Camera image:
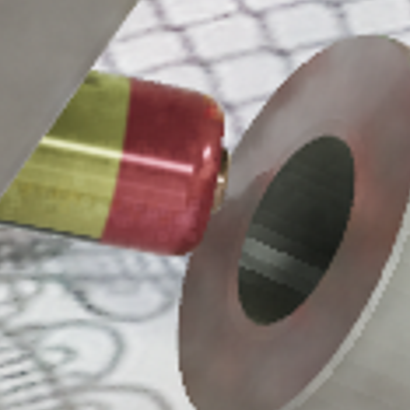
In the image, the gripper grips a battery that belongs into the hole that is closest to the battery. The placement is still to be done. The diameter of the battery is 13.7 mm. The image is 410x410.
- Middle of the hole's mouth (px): [296, 229]
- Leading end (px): [224, 181]
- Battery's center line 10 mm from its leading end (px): [102, 158]
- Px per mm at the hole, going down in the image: 12.4
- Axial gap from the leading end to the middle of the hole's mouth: 6.7 mm
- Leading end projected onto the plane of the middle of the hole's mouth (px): [292, 212]
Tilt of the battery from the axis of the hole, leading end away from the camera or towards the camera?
Towards
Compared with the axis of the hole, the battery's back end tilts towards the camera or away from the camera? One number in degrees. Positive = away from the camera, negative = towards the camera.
19
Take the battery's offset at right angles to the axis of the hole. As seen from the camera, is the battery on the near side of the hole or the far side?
far
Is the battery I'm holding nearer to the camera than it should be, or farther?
It's farther than it should be.
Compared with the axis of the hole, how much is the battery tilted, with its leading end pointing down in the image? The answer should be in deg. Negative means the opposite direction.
-13
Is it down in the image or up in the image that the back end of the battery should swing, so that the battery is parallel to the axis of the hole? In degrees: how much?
13 degrees up
